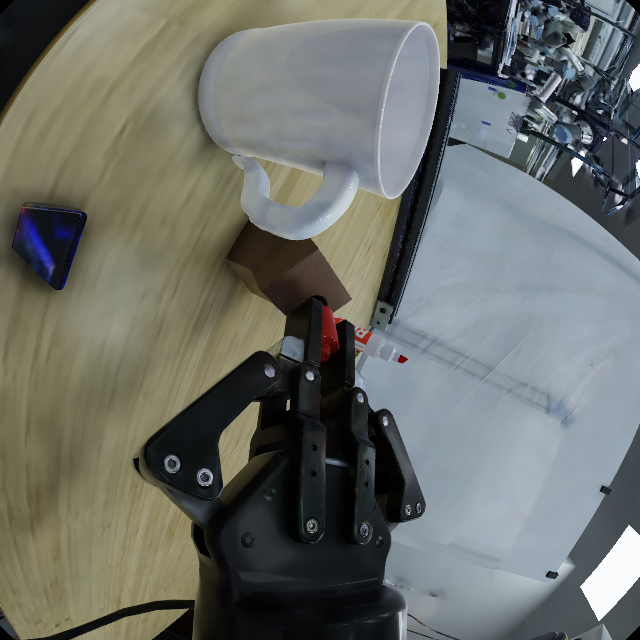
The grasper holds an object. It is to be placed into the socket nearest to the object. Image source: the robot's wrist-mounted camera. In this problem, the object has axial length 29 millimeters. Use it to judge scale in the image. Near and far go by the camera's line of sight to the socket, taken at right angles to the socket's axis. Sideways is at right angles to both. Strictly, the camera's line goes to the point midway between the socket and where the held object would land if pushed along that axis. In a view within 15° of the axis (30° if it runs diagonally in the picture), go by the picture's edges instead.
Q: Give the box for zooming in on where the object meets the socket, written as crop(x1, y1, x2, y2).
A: crop(270, 280, 370, 380)
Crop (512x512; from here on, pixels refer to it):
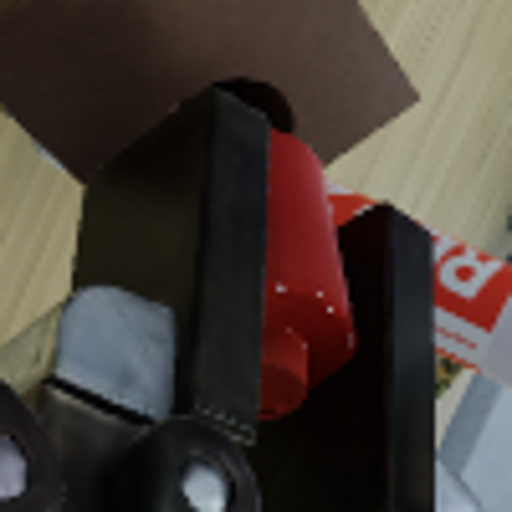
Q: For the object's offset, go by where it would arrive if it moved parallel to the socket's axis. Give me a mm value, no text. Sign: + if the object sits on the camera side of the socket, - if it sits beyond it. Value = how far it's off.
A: 2
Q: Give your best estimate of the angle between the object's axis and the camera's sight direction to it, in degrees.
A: 44.0°
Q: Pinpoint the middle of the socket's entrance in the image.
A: (221, 144)
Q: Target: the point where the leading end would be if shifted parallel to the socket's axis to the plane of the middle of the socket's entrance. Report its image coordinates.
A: (219, 127)
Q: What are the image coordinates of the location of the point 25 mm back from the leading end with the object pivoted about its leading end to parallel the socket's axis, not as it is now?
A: (352, 347)
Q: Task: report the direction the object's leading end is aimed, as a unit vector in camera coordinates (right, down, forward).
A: [-0.04, -0.70, 0.71]
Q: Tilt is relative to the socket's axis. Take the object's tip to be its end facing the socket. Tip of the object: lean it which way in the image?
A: Left
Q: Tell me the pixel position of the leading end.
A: (251, 180)
